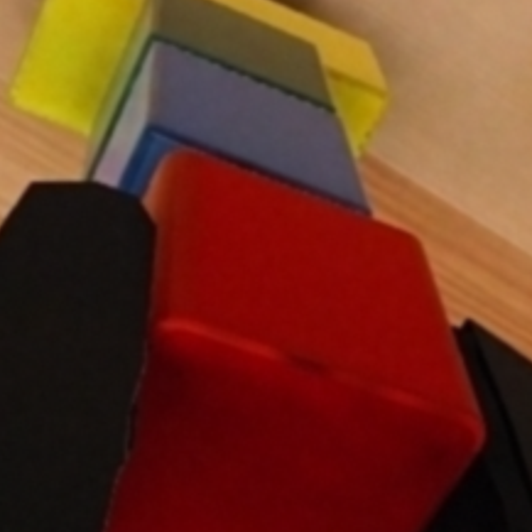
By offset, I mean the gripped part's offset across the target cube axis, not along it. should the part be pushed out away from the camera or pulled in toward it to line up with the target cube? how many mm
pushed out away from the camera, 3.7 mm

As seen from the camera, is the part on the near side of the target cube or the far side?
near

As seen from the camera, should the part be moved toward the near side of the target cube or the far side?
far

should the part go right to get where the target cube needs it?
no
